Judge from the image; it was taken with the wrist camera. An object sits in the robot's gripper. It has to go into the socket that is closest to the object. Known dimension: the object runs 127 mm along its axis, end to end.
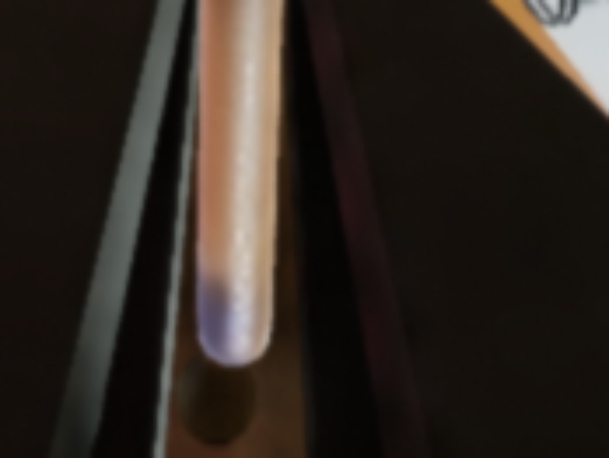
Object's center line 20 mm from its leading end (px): (237, 180)

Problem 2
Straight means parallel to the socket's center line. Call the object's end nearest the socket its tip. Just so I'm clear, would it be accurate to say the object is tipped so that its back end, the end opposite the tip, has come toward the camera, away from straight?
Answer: No

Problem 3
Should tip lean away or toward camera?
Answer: away
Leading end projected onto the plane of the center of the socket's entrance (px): (233, 354)

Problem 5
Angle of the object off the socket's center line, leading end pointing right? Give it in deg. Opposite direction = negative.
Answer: -1

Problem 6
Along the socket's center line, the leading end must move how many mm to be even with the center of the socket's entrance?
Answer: Hard to tell from nearly end-on: roughly 0 to 16 mm. A look from the side would help.
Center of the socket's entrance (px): (216, 395)
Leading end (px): (233, 341)

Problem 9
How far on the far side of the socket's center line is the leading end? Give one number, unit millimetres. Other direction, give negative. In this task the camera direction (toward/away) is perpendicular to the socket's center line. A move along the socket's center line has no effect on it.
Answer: +3

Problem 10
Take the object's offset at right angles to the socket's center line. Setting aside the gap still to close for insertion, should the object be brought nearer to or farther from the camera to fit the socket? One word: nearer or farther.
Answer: nearer
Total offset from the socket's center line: 4 mm
